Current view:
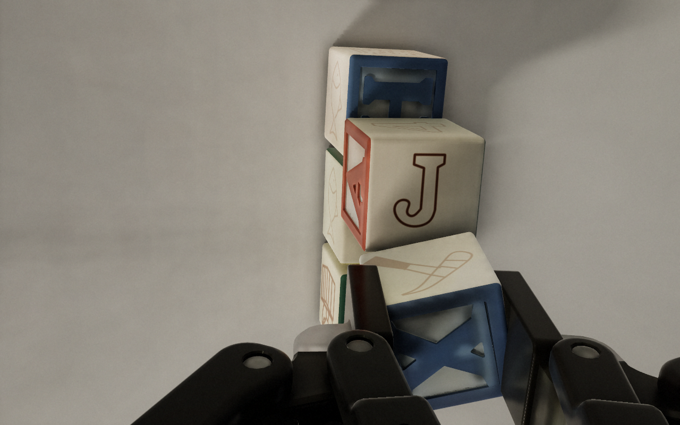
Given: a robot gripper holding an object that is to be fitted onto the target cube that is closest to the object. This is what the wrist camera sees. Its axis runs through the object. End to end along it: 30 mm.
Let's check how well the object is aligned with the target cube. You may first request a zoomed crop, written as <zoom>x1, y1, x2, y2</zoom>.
<zoom>260, 150, 530, 420</zoom>
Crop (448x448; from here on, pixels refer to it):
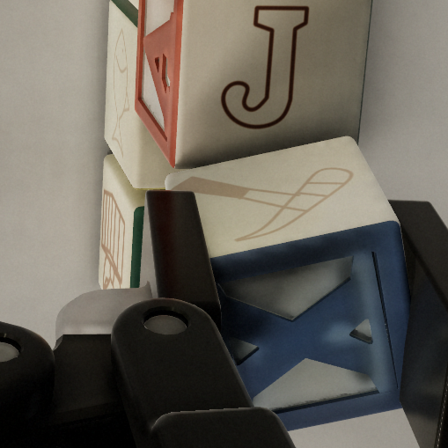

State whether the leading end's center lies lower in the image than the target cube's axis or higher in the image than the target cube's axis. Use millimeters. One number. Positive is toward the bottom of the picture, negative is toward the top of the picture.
3

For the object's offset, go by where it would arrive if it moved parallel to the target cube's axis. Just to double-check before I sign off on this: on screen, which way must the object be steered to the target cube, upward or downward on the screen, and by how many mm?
Upward, 3 mm
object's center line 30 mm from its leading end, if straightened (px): (345, 325)
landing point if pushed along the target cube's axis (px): (217, 163)
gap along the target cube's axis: 33 mm

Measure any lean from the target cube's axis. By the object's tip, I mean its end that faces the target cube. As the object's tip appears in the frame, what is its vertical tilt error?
Tip tilted up
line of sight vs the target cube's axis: 25 degrees
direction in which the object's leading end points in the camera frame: [-0.04, -0.35, 0.94]

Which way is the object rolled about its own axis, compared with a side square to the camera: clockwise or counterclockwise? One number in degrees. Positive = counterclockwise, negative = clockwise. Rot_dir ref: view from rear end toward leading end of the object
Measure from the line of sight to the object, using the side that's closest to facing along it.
-6
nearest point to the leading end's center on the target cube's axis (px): (269, 220)
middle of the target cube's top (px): (213, 150)

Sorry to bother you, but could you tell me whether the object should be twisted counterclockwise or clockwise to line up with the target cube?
Clockwise

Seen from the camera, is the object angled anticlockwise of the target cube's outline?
Yes

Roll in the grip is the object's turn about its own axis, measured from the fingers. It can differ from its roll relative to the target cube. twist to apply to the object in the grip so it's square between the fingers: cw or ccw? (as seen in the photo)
cw

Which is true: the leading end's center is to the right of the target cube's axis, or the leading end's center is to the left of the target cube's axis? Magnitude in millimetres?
right, 1 mm
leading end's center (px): (273, 235)
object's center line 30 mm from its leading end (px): (307, 337)
